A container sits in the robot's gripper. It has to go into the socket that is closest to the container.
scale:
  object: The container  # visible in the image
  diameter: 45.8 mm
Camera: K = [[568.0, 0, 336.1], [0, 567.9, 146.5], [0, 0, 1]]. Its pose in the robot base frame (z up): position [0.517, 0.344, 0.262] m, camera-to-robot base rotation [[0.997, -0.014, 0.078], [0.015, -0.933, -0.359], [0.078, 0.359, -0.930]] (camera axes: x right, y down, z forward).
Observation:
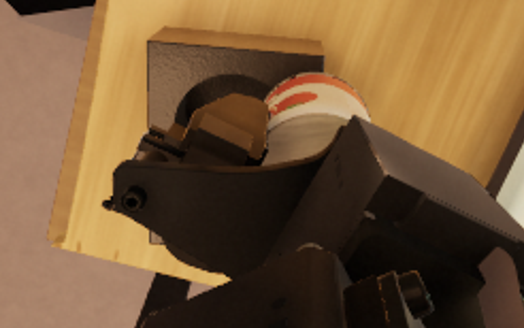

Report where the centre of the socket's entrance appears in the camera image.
(233, 131)

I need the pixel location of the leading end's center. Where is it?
(314, 126)

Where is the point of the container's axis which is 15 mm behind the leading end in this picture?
(315, 139)

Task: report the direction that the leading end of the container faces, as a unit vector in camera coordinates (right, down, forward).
[-0.05, -0.35, 0.94]

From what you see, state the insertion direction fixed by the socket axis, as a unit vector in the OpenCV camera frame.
[-0.08, -0.36, 0.93]

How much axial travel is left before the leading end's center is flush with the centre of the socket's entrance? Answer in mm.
Hard to tell at this size: about 0 to 15 mm. A closer look would help.

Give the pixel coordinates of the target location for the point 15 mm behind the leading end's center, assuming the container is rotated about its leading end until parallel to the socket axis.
(316, 139)

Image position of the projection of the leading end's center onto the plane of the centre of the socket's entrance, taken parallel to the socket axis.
(314, 125)

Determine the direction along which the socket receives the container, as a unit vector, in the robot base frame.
[0.00, 0.00, -1.00]

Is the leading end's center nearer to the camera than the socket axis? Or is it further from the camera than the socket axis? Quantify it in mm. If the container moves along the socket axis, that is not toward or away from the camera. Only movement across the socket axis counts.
5.3 mm nearer

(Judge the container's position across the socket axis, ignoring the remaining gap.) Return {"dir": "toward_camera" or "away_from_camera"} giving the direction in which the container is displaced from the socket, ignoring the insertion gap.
{"dir": "toward_camera"}

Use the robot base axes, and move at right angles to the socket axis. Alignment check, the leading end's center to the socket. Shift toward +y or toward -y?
-y

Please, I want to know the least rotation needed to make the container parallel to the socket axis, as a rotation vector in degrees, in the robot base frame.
[1, 1, 0]

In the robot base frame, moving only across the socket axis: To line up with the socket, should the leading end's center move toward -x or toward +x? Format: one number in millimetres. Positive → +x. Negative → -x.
-32.8

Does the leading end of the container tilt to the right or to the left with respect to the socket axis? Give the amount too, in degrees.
1.5° right
